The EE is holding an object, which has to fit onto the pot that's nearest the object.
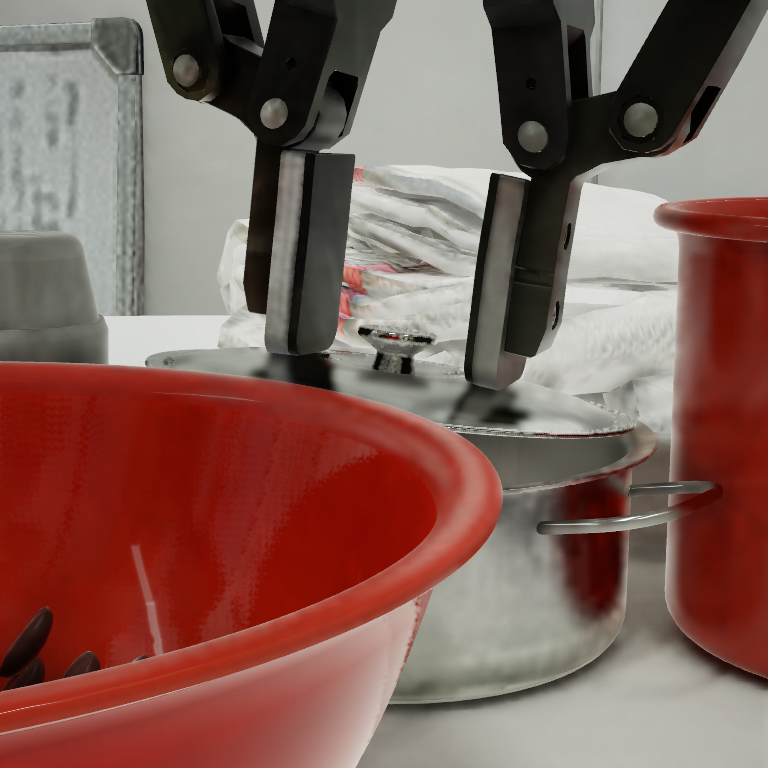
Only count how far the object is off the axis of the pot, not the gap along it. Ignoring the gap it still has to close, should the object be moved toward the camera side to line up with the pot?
Yes

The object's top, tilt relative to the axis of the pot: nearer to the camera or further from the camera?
Further

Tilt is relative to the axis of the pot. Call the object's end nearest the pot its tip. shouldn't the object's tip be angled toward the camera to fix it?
no

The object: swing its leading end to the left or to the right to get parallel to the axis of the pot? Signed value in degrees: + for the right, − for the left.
7

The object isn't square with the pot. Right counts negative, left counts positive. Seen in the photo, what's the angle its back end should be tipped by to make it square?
7°
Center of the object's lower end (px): [390, 391]
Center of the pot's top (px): [394, 431]
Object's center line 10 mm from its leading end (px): [397, 339]
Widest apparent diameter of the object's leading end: 493 px
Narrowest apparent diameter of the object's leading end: 58 px
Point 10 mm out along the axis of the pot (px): [394, 379]
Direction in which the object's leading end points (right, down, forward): [-0.13, 0.99, 0.11]
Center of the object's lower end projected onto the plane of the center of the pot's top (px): [390, 428]
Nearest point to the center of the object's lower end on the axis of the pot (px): [394, 394]
